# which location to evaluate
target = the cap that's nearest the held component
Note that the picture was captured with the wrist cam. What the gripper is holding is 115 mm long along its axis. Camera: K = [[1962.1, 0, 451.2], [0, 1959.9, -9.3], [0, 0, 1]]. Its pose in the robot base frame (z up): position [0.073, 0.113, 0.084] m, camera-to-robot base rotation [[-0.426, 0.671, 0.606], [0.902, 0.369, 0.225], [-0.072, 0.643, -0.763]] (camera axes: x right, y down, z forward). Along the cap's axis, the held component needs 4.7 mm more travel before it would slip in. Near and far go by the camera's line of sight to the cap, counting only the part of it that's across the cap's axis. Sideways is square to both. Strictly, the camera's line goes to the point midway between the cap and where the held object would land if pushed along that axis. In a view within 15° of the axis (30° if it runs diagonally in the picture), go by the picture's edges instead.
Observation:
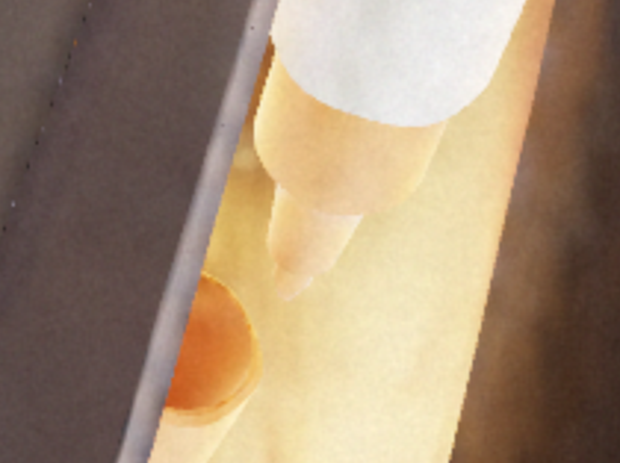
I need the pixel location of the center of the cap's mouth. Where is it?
x=170, y=334
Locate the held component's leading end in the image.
x=285, y=293
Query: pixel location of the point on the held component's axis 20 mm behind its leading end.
x=362, y=87
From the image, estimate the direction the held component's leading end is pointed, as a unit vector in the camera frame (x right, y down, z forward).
[-0.27, 0.68, 0.69]
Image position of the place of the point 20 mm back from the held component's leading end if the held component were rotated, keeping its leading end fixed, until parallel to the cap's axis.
x=419, y=87
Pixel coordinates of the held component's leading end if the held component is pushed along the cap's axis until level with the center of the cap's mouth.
x=257, y=336
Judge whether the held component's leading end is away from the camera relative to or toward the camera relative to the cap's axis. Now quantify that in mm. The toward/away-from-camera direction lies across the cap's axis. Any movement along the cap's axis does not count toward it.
away, 4 mm
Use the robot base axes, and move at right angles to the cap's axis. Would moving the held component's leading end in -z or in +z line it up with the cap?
+z
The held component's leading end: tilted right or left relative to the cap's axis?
right
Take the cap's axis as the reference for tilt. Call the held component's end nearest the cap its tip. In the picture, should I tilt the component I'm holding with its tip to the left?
Yes
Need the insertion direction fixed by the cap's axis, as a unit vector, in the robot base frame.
[1.00, 0.00, 0.00]
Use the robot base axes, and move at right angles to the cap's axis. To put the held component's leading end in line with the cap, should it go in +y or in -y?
-y
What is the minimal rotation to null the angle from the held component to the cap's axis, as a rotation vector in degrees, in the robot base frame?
[0, -4, -9]
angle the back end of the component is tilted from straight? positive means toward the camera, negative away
+6°
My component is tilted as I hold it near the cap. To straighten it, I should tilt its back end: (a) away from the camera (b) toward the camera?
a
